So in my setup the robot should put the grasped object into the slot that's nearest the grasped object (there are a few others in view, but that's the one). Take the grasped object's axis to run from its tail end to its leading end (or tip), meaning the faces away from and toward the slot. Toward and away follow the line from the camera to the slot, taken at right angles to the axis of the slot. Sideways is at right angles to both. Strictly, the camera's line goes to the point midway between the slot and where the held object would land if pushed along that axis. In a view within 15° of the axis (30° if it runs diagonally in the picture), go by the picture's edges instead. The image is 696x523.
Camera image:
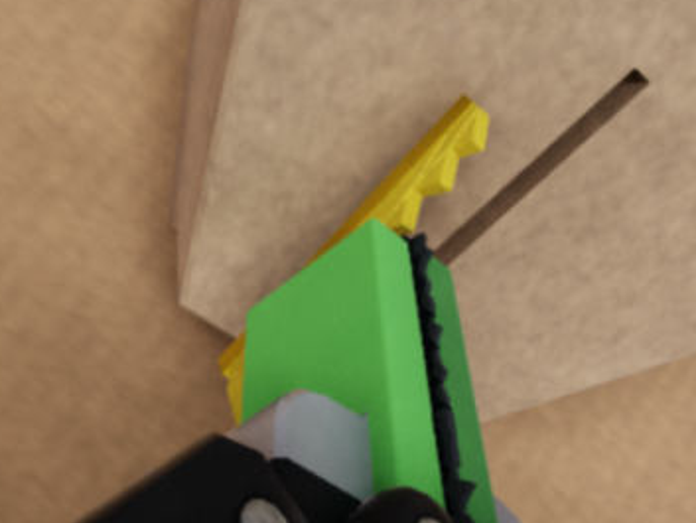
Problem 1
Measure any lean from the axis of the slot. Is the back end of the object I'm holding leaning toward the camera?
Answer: Yes.

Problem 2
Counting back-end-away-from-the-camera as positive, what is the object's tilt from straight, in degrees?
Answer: -4 degrees
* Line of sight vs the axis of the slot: 38°
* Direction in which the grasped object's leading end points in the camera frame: [-0.25, -0.39, 0.88]

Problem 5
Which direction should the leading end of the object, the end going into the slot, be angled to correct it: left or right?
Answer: right
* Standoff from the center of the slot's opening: 4.7 mm
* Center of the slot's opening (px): (506, 198)
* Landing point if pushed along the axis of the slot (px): (338, 215)
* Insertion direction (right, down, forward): [-0.15, -0.50, 0.85]
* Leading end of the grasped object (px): (344, 235)

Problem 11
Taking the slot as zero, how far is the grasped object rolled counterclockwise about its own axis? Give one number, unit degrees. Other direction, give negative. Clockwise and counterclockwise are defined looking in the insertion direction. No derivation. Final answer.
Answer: -1
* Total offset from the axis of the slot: 24.3 mm
